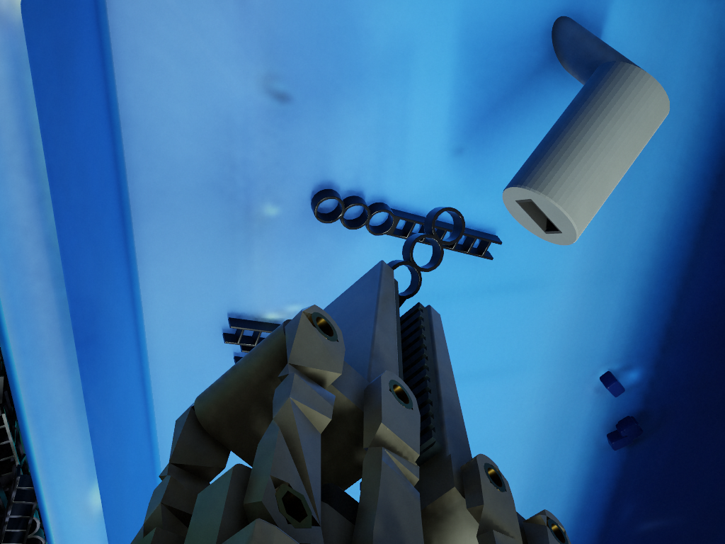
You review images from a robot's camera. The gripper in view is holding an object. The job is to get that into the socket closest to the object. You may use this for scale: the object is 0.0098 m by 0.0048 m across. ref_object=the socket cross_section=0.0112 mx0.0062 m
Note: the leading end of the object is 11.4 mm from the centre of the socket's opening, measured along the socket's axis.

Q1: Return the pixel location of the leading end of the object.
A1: (456, 211)
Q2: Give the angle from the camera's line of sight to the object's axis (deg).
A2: 72.8
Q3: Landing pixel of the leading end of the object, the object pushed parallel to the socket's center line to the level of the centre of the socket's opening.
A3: (481, 179)
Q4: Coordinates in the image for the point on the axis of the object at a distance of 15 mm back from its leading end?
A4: (420, 255)
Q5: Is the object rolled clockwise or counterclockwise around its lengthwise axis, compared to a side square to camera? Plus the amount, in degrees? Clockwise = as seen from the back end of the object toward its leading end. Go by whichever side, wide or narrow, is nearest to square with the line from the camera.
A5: 22.6° clockwise
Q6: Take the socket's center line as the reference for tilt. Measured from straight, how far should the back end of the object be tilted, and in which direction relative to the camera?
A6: 4.1°, toward the camera
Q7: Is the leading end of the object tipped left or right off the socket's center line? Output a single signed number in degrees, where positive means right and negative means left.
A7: +1.3
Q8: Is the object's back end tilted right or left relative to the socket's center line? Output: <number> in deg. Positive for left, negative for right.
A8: +1.3
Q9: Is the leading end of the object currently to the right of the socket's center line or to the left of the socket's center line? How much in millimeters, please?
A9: 17.7 mm left
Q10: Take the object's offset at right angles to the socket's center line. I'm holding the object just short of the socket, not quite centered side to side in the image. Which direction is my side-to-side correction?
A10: Rightward.
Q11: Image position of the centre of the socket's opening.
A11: (538, 216)
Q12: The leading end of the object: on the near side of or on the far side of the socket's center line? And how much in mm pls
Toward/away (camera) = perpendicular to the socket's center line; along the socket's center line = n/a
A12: 2.6 mm to the far side
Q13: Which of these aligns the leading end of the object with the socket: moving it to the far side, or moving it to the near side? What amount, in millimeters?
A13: 2.6 mm to the near side
